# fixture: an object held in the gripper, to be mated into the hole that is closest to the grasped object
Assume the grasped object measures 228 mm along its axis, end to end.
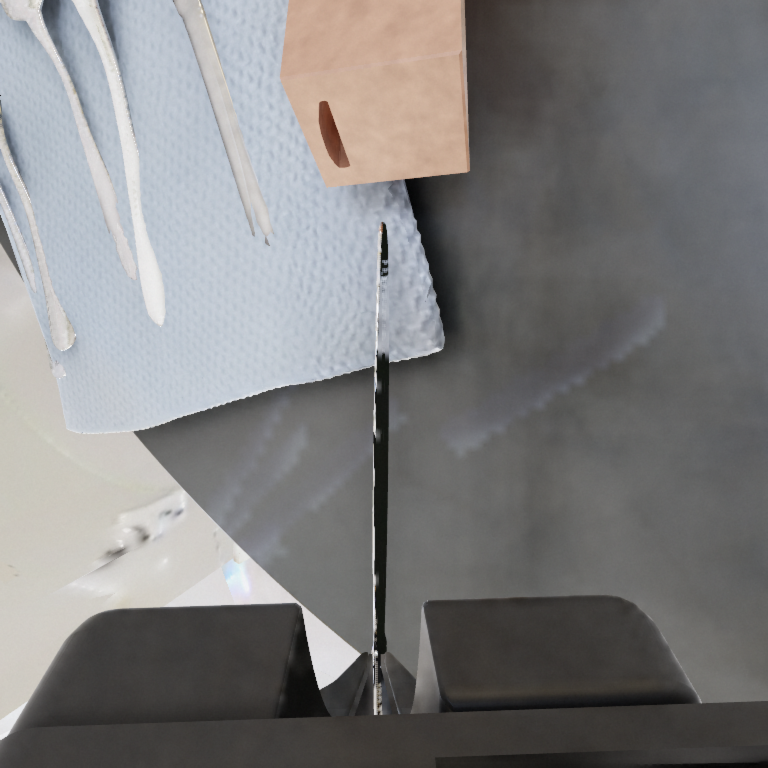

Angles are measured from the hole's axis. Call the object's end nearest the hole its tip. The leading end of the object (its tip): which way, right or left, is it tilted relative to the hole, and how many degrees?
Left, 3°
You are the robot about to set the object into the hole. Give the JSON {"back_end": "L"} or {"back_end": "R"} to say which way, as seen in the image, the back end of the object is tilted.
{"back_end": "R"}
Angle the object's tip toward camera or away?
away
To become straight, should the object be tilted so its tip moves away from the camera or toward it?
It should be tilted so its tip moves away from the camera.
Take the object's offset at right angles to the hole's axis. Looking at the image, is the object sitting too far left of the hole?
No
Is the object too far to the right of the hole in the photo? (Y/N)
Y
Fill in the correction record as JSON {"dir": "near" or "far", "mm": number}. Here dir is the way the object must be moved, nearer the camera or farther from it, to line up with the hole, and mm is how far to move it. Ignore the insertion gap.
{"dir": "near", "mm": 17}
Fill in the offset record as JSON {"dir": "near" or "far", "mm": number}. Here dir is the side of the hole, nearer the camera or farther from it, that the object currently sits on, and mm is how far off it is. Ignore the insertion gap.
{"dir": "far", "mm": 17}
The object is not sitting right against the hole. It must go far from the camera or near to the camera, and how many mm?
Near to the camera, by 17 mm.
